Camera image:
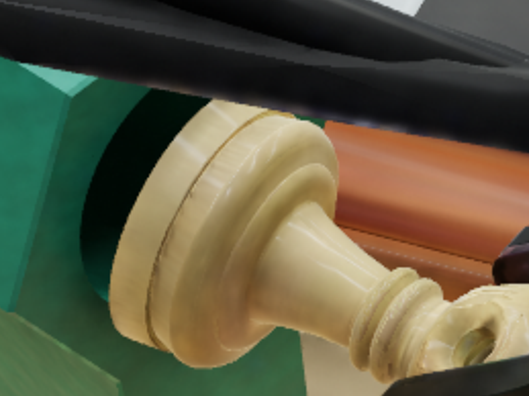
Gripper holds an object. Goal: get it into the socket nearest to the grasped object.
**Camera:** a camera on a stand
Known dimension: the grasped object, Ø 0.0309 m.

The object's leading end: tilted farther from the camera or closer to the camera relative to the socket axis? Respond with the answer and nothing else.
Closer

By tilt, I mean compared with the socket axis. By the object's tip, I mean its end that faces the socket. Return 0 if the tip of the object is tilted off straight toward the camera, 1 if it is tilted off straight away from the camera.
0
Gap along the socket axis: 3 mm
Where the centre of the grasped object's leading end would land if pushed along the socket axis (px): (171, 199)
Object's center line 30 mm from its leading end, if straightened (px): (389, 337)
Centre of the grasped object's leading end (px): (192, 213)
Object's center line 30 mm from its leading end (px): (418, 336)
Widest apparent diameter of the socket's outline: 286 px
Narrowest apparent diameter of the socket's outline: 163 px
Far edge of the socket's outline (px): (250, 223)
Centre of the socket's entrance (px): (183, 180)
